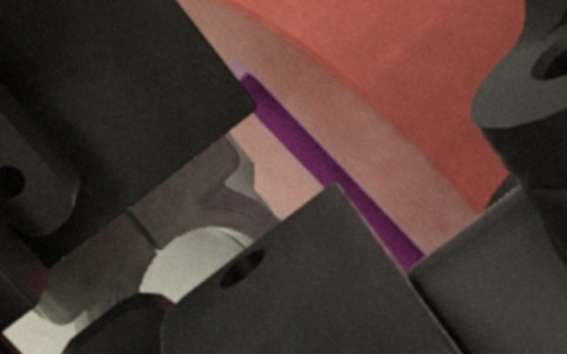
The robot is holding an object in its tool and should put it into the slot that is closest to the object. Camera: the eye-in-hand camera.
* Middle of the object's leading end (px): (281,220)
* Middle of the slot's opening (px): (351,197)
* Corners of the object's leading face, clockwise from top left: (178,110), (211,103), (382,328), (341,319)
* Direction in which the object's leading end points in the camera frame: [0.66, -0.64, 0.39]
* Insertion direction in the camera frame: [0.69, -0.69, 0.23]
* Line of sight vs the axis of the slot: 77 degrees
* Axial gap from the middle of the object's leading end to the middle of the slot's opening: 10.0 mm
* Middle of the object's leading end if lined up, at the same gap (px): (308,241)
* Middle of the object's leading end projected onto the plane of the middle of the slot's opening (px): (323,178)
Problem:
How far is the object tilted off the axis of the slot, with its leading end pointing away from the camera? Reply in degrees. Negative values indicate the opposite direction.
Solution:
10
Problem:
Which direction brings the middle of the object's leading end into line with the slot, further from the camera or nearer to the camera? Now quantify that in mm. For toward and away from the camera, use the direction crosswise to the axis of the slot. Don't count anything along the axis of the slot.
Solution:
Nearer, 4.5 mm
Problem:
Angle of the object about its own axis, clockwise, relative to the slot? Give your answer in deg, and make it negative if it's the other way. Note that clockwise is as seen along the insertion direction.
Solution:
14
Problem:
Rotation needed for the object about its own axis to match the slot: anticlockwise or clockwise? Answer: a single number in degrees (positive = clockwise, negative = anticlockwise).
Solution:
-14
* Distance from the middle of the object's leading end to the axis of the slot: 7.1 mm
